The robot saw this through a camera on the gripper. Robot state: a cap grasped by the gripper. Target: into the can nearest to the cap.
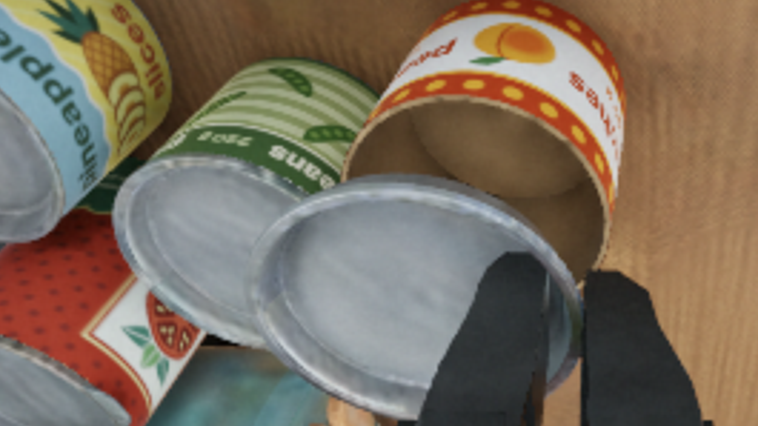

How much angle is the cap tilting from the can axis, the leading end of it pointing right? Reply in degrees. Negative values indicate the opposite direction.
-5

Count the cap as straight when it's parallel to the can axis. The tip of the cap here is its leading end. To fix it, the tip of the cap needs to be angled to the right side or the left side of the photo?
It needs to be angled to the right side.

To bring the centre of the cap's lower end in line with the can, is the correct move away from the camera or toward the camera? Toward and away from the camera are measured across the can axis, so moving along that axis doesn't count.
Away

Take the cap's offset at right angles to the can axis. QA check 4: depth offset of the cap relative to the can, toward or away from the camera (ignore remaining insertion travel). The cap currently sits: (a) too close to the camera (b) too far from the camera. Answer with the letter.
a

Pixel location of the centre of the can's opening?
(473, 218)

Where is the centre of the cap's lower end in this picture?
(423, 292)

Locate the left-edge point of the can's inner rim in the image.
(347, 169)

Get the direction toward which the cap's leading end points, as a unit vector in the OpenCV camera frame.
[0.09, -0.68, 0.73]

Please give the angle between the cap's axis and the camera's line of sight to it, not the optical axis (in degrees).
47

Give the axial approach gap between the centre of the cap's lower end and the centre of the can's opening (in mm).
30.3

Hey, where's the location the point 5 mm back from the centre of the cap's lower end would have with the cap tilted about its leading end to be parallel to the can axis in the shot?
(416, 310)
